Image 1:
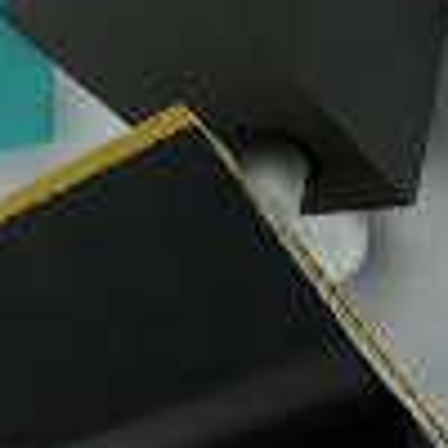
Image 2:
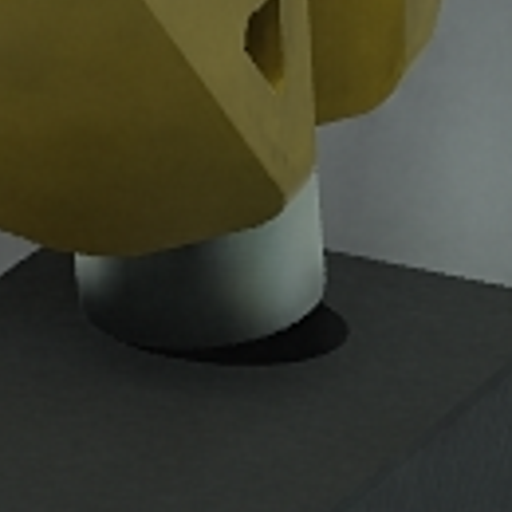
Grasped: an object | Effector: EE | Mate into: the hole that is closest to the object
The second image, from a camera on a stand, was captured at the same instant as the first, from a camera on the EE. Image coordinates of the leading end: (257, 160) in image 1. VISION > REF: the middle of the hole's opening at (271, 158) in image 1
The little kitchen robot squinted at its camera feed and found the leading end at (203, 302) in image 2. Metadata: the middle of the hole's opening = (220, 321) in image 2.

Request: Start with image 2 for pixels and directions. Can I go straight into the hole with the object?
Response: Not yet. Tilt the object's tail end 9° to the right and 5° away from the viewer, pivoting on its leading end. Move the object 1.1 mm to the right and 2.6 mm away from the viewer. Then push it straight in.
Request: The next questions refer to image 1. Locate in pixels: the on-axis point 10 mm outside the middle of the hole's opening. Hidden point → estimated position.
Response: (253, 221)
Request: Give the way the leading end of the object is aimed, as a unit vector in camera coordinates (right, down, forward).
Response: [0.27, -0.76, 0.59]
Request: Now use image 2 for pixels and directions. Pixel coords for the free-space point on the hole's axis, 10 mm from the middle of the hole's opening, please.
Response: (233, 159)
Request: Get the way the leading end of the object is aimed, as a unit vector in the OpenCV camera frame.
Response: [0.09, 0.94, 0.34]
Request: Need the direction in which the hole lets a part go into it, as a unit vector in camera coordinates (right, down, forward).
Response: [-0.07, 0.96, 0.26]
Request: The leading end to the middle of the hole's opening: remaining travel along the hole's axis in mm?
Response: 2.0 mm
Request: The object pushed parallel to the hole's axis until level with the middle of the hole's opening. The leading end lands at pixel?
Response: (200, 334)
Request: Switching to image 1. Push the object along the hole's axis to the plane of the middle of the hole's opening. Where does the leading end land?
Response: (260, 147)
